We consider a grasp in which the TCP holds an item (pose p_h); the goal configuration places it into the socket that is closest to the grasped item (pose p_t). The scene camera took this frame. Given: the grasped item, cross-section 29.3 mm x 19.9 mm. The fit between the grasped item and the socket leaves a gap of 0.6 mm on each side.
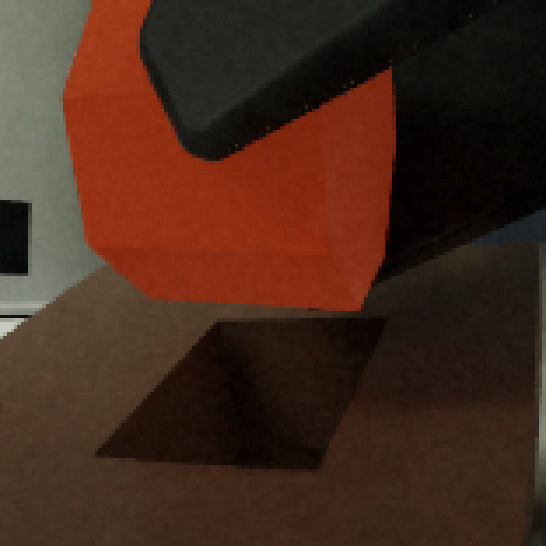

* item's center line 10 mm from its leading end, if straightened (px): (251, 174)
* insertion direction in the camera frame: [0.18, 0.93, 0.31]
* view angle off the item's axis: 67°

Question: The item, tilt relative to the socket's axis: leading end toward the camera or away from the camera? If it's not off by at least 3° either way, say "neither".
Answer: away

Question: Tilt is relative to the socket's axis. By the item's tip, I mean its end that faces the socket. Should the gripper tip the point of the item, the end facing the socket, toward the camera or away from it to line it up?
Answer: Toward the camera
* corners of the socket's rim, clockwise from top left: (217, 320), (389, 316), (316, 470), (91, 456)
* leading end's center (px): (269, 277)
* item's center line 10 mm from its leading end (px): (259, 175)
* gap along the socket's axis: 10.5 mm

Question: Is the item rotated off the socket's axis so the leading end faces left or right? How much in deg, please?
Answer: left, 4°
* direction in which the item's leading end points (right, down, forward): [0.11, 0.91, 0.39]
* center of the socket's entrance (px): (256, 380)

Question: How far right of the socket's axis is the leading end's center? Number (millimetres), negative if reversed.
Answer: 3.0

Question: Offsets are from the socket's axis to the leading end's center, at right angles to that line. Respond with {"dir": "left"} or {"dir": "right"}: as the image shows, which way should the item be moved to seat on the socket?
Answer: {"dir": "left"}
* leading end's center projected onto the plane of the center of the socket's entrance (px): (286, 376)
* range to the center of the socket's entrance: 8.0 cm
